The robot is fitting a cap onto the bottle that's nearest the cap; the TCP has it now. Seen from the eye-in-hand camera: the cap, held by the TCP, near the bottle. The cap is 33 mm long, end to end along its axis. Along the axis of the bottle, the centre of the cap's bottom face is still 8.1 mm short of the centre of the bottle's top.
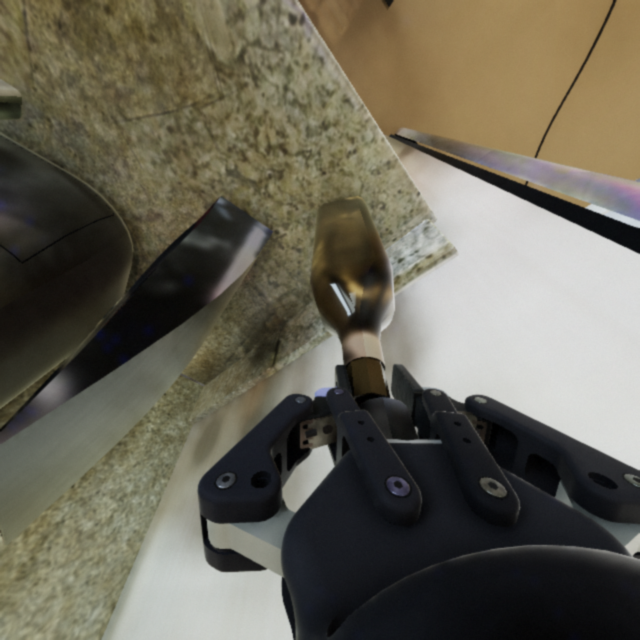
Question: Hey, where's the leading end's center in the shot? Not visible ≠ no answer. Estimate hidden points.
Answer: x=379, y=414
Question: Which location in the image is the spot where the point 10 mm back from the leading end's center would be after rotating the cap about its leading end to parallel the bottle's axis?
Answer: x=383, y=432
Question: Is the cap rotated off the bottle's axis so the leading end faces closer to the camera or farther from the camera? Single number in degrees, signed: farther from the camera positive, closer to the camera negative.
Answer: 5.0
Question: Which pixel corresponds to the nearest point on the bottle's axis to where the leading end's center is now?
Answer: x=371, y=418
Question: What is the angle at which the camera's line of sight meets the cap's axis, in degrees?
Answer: 56.5
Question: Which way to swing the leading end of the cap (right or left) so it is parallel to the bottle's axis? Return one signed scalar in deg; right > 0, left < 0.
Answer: 1.7
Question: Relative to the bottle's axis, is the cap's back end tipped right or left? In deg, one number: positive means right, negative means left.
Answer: 1.7
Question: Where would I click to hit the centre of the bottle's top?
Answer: x=369, y=405
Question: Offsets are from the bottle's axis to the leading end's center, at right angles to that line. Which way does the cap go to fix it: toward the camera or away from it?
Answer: Away from the camera, 4 mm.
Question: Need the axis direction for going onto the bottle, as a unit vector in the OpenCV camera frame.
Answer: [0.02, -0.65, 0.76]
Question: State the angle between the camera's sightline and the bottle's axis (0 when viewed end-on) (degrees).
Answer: 59.4
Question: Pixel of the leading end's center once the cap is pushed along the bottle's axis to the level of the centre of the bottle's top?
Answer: x=377, y=400
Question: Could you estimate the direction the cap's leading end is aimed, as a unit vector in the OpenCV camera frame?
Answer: [0.01, -0.57, 0.82]
